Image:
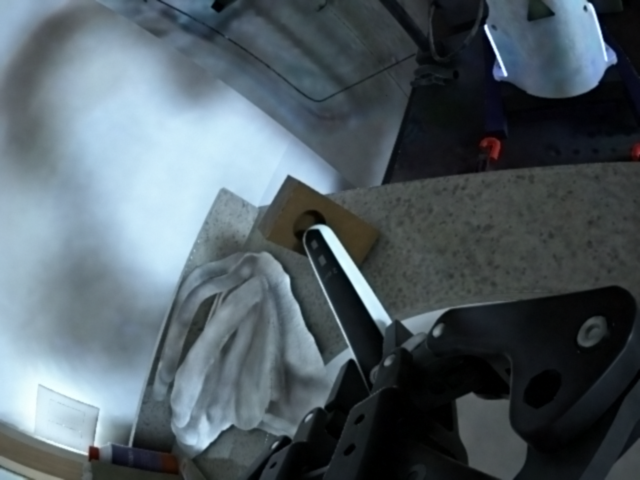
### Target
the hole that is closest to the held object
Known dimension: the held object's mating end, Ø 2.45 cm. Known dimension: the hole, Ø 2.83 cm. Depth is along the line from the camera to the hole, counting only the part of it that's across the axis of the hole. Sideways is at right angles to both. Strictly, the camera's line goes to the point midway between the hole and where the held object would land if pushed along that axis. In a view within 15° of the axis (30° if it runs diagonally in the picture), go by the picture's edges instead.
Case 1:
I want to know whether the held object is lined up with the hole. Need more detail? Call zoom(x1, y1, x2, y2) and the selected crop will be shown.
zoom(240, 180, 370, 310)
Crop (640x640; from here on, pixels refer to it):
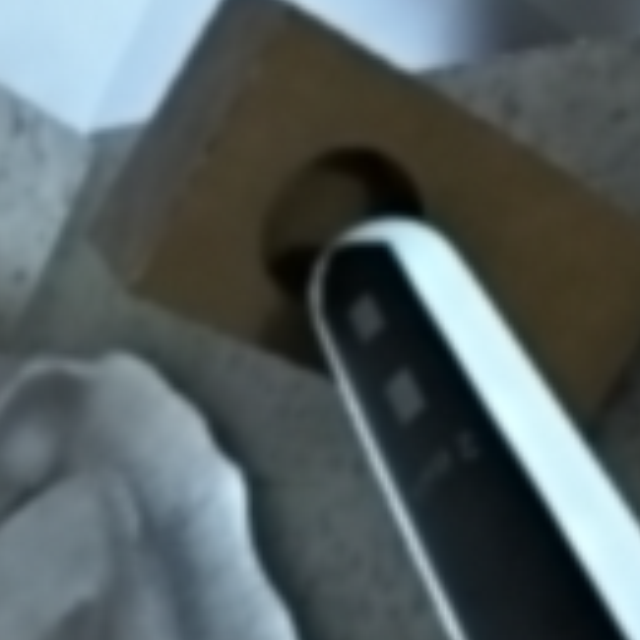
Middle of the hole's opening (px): (343, 231)
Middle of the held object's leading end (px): (381, 280)
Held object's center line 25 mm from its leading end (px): (430, 371)
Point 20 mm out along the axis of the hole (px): (400, 279)
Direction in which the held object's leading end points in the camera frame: [-0.28, -0.52, 0.81]
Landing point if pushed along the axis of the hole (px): (362, 263)
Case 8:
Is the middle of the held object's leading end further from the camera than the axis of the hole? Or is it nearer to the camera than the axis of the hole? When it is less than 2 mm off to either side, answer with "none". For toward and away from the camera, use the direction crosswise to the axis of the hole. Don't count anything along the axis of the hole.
Further
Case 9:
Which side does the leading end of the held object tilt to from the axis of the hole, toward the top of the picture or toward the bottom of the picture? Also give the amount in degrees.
Up, 11.9 degrees
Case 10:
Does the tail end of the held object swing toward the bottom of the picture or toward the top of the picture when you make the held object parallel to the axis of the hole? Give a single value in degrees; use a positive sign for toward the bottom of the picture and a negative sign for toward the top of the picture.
-11.9
